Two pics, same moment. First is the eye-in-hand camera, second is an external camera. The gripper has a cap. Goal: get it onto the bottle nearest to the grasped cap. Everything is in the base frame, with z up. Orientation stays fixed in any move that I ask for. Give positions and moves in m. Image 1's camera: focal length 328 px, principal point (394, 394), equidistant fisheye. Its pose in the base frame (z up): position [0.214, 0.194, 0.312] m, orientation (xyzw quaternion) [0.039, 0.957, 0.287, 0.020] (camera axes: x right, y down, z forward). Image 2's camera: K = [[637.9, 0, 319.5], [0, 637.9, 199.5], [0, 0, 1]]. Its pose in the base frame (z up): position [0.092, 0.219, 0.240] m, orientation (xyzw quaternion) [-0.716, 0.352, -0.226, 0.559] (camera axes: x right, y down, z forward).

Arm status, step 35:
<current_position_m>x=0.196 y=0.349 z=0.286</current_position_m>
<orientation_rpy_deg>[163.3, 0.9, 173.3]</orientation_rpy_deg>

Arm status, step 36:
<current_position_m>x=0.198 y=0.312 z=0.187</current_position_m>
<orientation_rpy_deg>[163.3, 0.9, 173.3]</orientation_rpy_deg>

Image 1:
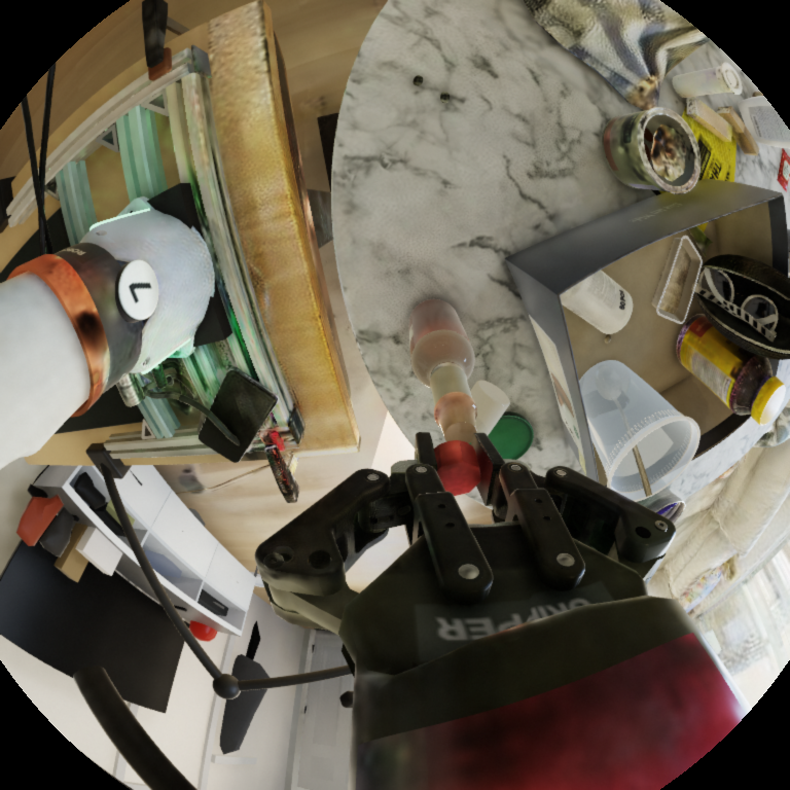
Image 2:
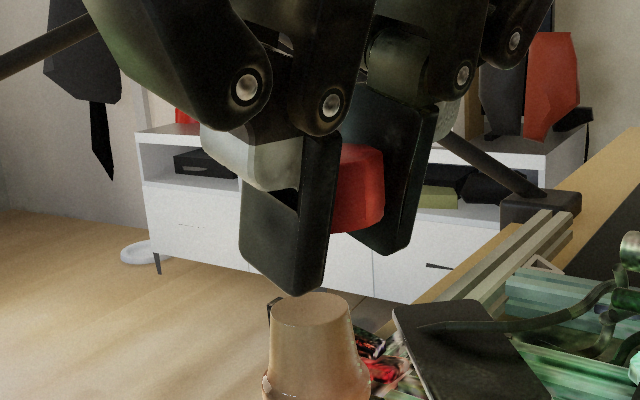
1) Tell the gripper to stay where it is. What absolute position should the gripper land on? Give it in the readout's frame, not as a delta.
x=0.198 y=0.312 z=0.187
